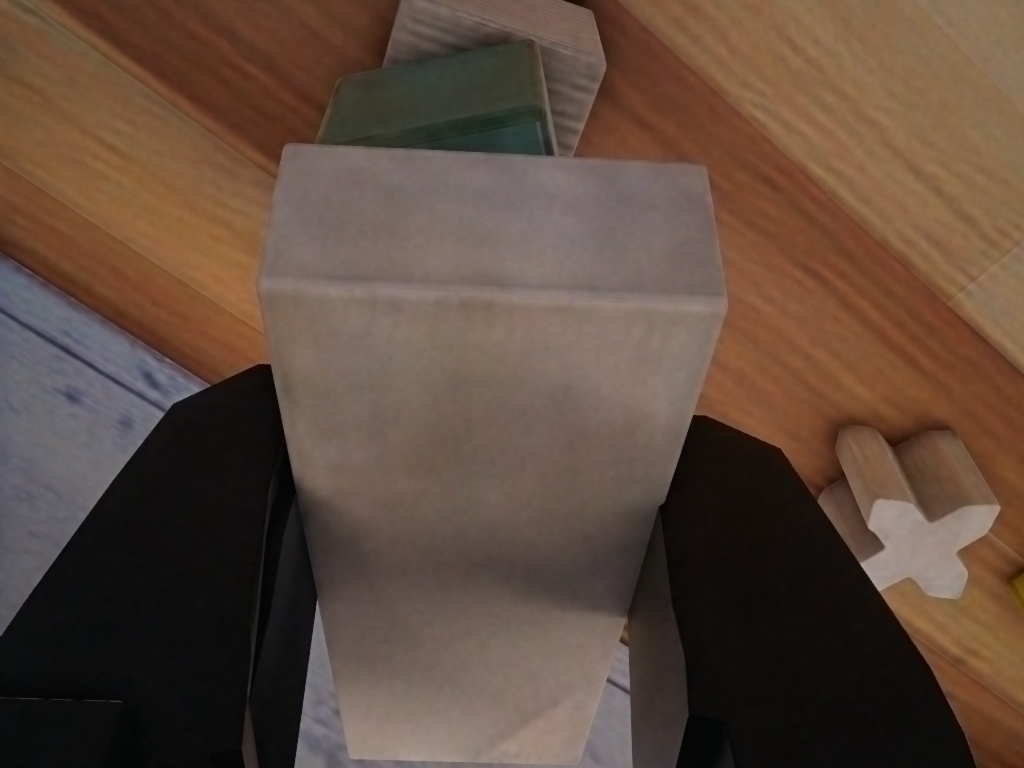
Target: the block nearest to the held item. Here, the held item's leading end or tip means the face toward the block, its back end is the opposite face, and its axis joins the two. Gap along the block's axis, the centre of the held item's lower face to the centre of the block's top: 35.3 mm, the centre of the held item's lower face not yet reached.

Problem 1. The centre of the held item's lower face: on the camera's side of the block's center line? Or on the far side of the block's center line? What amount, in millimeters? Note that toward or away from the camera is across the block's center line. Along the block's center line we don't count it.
Far side, 10.0 mm
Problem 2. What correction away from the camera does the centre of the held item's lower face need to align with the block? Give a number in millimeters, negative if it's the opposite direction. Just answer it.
-10.0
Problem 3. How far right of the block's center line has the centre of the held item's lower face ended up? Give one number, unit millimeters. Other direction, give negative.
4.2
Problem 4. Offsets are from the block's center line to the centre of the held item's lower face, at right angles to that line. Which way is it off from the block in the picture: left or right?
Right
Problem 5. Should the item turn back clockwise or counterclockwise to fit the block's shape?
counterclockwise
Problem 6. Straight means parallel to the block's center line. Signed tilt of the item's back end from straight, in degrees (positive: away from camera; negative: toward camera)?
+19°
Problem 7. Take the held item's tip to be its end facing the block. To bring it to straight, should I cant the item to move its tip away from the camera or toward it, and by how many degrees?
Tip away from the camera, 19°
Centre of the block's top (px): (452, 243)
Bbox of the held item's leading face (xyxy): [283, 137, 707, 664]
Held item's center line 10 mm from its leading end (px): (474, 575)
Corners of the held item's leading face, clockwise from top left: (283, 137), (707, 158), (576, 664), (358, 658)
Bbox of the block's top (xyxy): [302, 103, 588, 363]
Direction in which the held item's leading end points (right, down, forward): [0.01, -0.80, 0.60]
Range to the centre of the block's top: 13.6 cm
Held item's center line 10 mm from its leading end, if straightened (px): (475, 554)
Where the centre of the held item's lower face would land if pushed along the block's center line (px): (482, 314)
